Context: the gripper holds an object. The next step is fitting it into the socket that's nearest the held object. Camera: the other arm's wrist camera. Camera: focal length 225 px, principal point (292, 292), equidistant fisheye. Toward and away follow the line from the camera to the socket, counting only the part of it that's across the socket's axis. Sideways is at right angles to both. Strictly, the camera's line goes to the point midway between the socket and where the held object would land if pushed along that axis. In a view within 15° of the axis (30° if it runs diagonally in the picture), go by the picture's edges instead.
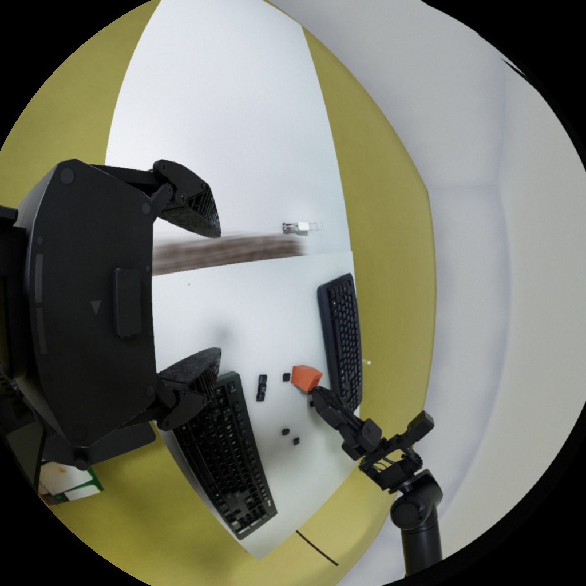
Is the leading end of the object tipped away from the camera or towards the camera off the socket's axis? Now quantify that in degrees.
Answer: Can't tell exactly from this view: probably between 31° towards and 1° towards. A closer look or another angle would help.
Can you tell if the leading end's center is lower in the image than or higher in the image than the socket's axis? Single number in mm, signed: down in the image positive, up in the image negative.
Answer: 10
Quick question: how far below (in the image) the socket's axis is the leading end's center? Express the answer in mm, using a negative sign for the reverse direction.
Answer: 10
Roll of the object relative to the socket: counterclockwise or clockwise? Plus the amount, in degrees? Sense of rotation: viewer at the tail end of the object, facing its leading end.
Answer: Can't tell exactly from this view: somewhere between 39° clockwise and 16° counterclockwise. A closer look or another angle would help.
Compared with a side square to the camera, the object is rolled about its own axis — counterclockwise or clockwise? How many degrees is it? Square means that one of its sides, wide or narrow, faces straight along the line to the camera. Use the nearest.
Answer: Hard to tell from this view: somewhere between 15° clockwise and 40° counterclockwise. A closer look or another angle would help.
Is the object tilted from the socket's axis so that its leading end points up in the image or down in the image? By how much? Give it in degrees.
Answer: Can't tell exactly from this view: probably between 1° up and 29° down. I'd look again from closer, or from another side.
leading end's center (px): (313, 388)
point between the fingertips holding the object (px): (314, 387)
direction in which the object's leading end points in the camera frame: [-0.79, -0.37, 0.50]
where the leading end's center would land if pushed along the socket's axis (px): (312, 387)
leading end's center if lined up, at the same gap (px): (316, 384)
